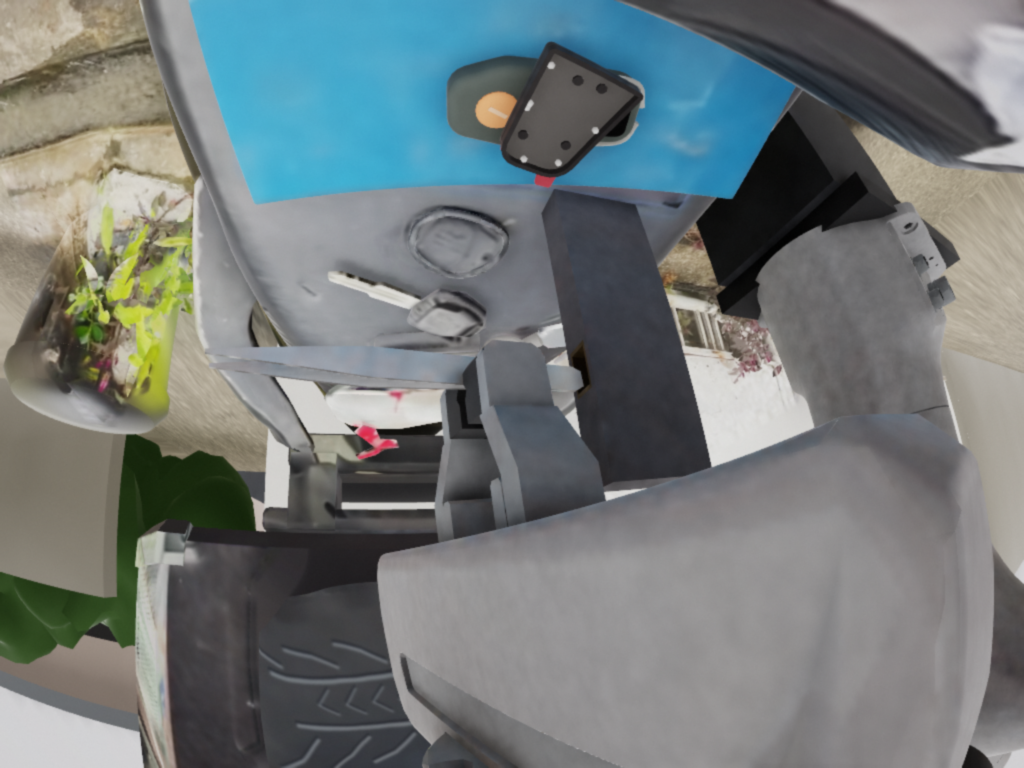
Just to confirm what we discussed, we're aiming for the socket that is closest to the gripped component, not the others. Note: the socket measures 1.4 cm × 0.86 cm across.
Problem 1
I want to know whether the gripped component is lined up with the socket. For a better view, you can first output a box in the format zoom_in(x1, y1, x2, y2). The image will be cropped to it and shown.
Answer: zoom_in(500, 300, 640, 440)
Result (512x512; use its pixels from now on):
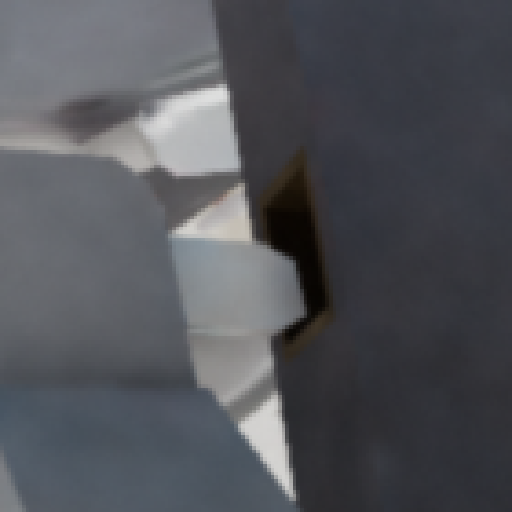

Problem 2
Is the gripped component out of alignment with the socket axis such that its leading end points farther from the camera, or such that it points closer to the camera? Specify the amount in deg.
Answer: 10.1 deg farther

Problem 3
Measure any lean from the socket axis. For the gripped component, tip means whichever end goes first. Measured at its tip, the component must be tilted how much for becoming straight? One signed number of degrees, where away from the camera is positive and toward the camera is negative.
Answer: -10.1°

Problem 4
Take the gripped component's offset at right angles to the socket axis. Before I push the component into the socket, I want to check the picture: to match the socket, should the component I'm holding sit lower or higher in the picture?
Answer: higher

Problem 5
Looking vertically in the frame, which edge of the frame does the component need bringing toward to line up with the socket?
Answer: The top edge

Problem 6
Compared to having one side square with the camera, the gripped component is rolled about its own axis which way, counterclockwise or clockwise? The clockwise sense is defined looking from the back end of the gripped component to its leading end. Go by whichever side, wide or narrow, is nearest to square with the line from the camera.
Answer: Counterclockwise

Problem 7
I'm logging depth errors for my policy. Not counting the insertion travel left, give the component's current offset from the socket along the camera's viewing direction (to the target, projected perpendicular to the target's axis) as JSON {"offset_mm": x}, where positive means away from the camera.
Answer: {"offset_mm": -5}

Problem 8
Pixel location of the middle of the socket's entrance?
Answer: (294, 255)

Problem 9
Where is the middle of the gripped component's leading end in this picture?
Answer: (294, 292)

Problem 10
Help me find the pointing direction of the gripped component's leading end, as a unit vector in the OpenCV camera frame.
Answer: [0.88, 0.05, 0.47]

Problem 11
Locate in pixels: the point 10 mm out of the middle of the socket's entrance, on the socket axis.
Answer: (193, 250)

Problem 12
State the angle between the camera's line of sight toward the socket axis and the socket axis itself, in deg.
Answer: 63.6

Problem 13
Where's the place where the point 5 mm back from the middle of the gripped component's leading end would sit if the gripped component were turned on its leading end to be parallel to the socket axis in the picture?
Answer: (242, 290)

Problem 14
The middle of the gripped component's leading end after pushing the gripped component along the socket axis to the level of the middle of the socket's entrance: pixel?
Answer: (318, 293)

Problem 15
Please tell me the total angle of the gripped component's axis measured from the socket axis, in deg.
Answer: 10.2

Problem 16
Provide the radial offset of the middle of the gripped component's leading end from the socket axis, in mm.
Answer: 6
